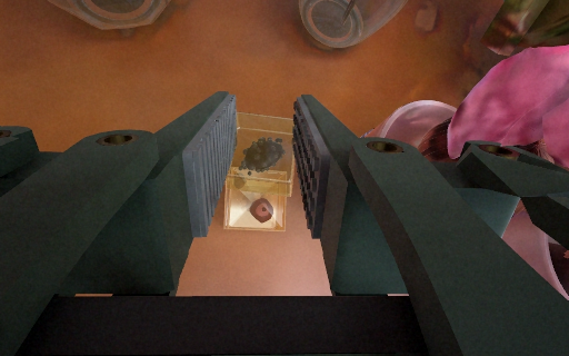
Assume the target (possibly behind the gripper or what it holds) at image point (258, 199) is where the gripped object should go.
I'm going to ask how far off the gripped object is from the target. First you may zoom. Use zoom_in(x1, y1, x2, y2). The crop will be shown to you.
zoom_in(130, 60, 360, 290)
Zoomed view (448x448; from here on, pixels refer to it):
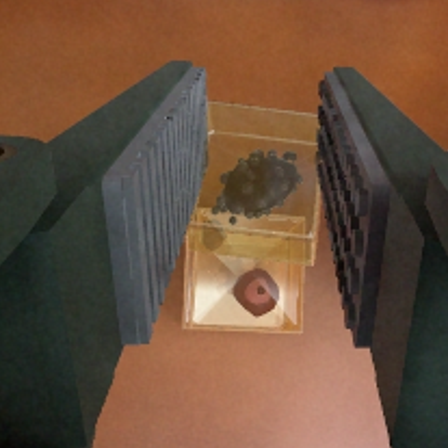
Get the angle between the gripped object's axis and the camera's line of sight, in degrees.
23
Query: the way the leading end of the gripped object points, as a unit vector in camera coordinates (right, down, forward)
[-0.06, 0.34, 0.94]
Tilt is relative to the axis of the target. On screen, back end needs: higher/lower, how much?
Lower, 8°
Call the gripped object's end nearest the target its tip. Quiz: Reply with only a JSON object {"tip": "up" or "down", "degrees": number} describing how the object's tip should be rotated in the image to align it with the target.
{"tip": "up", "degrees": 8}
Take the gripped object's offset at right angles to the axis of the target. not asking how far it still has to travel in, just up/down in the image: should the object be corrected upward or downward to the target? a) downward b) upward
a
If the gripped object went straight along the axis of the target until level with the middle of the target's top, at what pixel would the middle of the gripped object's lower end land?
(248, 212)
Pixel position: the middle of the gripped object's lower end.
(259, 195)
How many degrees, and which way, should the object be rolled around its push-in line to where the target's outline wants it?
6° counterclockwise.
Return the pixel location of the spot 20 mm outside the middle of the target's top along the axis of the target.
(264, 259)
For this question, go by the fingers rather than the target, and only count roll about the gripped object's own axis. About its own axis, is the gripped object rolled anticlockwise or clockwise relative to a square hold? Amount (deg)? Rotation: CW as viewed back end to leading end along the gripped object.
6° clockwise
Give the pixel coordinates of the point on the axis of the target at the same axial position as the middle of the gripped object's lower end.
(262, 261)
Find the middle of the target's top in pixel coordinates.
(250, 270)
